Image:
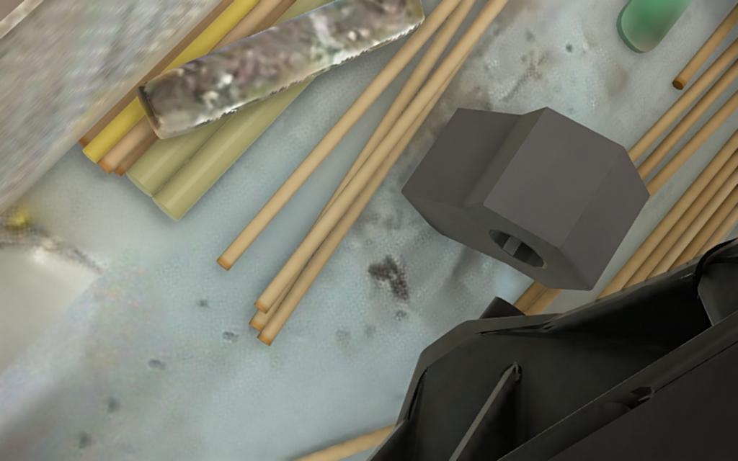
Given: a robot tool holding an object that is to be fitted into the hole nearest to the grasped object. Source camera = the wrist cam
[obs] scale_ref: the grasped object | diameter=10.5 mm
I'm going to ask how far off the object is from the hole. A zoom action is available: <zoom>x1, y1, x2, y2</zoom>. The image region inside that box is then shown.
<zoom>420, 190, 650, 420</zoom>
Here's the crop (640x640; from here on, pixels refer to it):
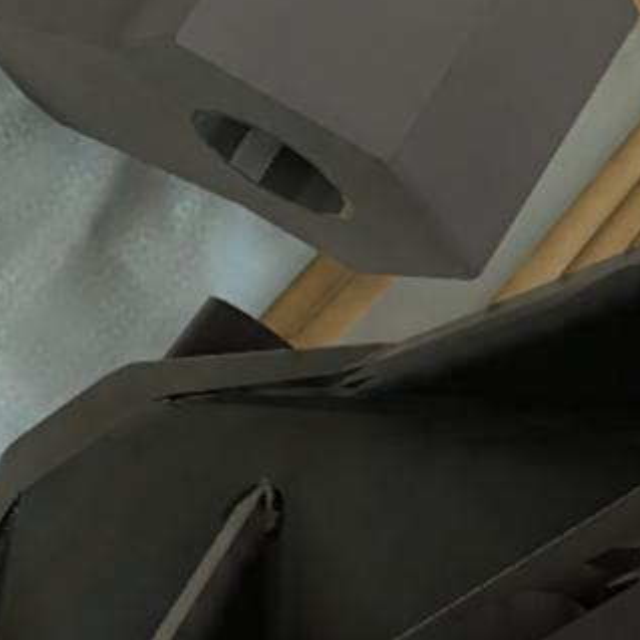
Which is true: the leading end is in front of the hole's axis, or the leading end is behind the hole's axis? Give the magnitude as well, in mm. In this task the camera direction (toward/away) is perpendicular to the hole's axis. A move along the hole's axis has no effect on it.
In front, 9 mm
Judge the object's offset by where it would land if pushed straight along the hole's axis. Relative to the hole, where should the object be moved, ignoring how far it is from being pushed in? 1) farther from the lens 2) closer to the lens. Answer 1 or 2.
1
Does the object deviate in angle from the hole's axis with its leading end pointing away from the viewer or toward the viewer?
Toward
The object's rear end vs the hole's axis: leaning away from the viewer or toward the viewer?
Away
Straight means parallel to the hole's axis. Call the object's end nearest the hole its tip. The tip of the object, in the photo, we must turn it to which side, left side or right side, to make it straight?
left
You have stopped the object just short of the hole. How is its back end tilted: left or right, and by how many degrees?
Left, 5°
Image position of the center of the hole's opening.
(271, 164)
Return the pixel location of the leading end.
(269, 343)
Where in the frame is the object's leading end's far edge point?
(263, 351)
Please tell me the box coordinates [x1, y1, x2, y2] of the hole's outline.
[199, 115, 345, 213]
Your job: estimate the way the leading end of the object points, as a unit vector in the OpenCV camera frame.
[0.62, -0.78, 0.12]
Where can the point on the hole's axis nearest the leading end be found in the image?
(175, 314)
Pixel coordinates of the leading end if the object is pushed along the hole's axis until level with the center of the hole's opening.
(369, 185)
